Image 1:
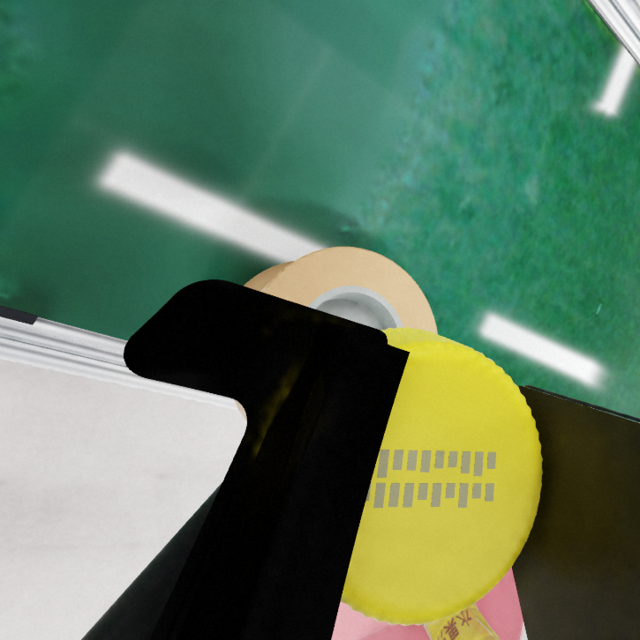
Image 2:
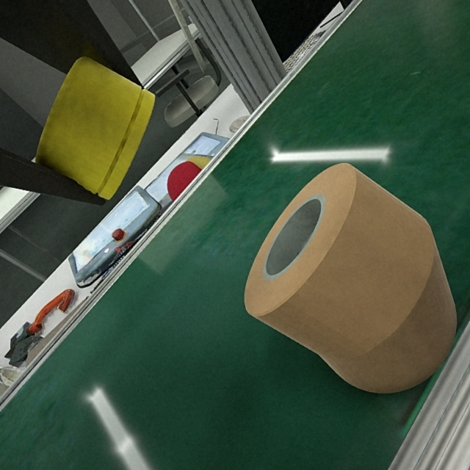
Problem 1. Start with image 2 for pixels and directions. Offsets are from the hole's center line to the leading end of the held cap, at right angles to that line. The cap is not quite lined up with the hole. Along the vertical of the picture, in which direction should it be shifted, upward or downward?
Upward
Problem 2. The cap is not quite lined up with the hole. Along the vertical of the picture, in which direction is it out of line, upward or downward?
Downward
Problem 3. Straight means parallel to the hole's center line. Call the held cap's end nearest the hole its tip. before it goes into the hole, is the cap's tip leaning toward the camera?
no
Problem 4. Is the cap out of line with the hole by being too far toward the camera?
Yes
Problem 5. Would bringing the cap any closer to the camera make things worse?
Yes
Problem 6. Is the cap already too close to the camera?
Yes
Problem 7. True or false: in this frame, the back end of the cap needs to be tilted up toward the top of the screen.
True
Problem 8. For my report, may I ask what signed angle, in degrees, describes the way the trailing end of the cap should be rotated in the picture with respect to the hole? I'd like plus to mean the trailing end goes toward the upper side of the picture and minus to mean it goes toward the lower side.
+6.7°
